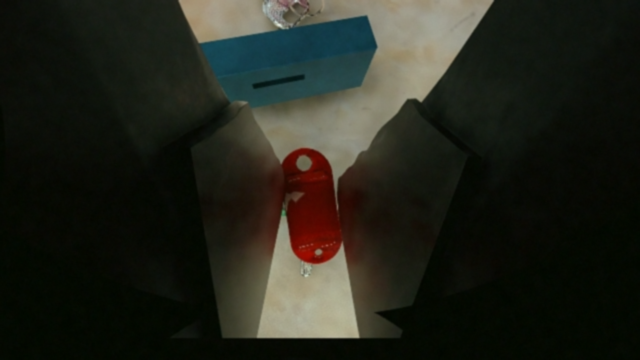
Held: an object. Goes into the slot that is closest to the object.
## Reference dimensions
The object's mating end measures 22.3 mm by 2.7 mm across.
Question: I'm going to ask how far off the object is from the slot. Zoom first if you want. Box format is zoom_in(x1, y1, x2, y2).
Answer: zoom_in(160, 30, 440, 310)
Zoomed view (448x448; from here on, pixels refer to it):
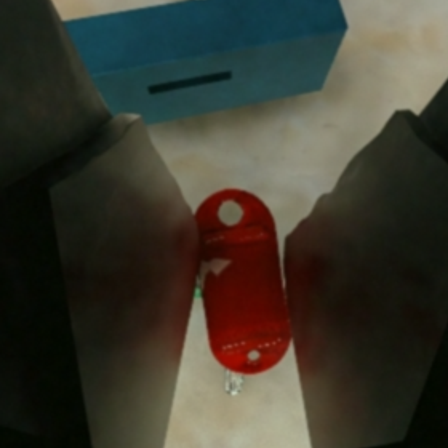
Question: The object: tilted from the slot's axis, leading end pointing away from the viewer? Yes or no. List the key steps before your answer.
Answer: If it were straight, the object would be seen about 72° from end-on
It's seen about 83° from end-on
Its tail end leans 83 - 72 = 11° away from the viewer, so its leading end points toward the viewer
So: No
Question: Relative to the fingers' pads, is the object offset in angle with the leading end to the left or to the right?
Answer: Left
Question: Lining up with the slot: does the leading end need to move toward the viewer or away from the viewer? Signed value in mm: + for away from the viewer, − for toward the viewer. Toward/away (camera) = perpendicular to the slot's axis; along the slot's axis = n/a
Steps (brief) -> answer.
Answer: Leading end at (226, 189), slot at (190, 82)
Gap along the axis ≈ 32.8 mm
Pushed straight in, it lands at (198, 78)
Its miss has a component of 2.2 px toward the viewer
Scale that way ≈ 2.11 px/mm
Offset = 2.2 / 2.11 = 1.0 mm
So: +1.0
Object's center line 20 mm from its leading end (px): (238, 264)
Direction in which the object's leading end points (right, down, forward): [-0.16, -0.99, -0.02]
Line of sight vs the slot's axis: 58°
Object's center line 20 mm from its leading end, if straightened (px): (245, 262)
